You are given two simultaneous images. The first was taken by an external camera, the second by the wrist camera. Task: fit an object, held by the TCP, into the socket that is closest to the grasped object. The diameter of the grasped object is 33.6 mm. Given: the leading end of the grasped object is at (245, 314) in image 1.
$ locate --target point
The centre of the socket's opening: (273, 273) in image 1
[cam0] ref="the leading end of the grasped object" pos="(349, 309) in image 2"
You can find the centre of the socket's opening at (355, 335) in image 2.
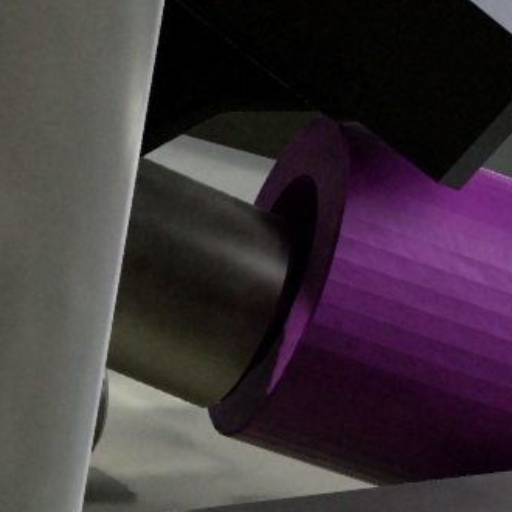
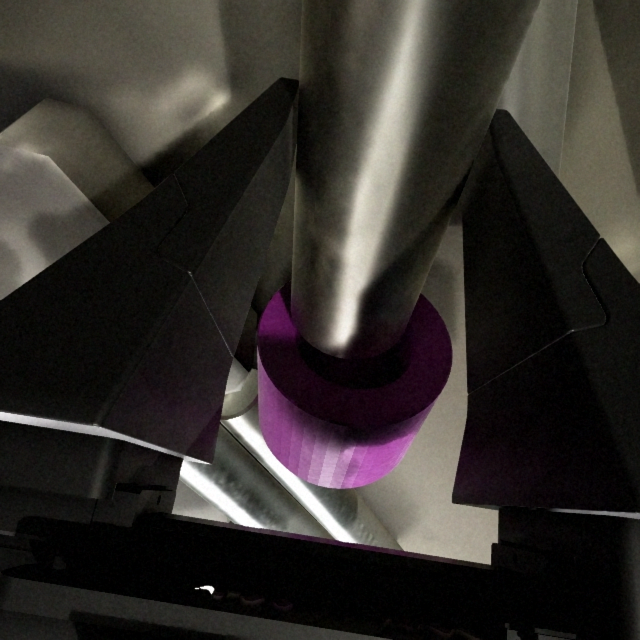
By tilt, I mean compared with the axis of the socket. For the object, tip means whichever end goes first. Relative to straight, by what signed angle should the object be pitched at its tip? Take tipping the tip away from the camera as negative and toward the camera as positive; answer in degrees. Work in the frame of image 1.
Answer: +2°
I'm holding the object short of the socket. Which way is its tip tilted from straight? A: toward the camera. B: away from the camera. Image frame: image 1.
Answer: B
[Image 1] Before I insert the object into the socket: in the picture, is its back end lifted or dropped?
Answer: Lifted
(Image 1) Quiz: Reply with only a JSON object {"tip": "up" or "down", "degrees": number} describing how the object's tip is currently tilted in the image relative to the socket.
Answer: {"tip": "down", "degrees": 4}
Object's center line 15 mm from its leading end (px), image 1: (164, 279)
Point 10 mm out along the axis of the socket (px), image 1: (217, 254)
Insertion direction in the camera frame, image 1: [0.92, 0.32, 0.23]
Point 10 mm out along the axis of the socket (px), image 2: (361, 313)
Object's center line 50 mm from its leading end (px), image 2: (379, 171)
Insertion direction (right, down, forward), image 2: [-0.09, 0.61, 0.79]
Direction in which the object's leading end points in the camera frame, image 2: [-0.07, 0.54, 0.84]
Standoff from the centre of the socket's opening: 2.2 mm
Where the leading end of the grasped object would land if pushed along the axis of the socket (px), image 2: (348, 314)
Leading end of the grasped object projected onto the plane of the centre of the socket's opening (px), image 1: (258, 318)
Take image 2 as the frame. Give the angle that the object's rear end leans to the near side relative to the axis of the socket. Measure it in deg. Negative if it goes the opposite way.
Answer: 5
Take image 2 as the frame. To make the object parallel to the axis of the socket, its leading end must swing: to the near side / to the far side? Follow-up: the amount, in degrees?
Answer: Near side, 5°
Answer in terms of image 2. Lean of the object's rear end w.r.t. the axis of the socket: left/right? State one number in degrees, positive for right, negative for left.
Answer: 0
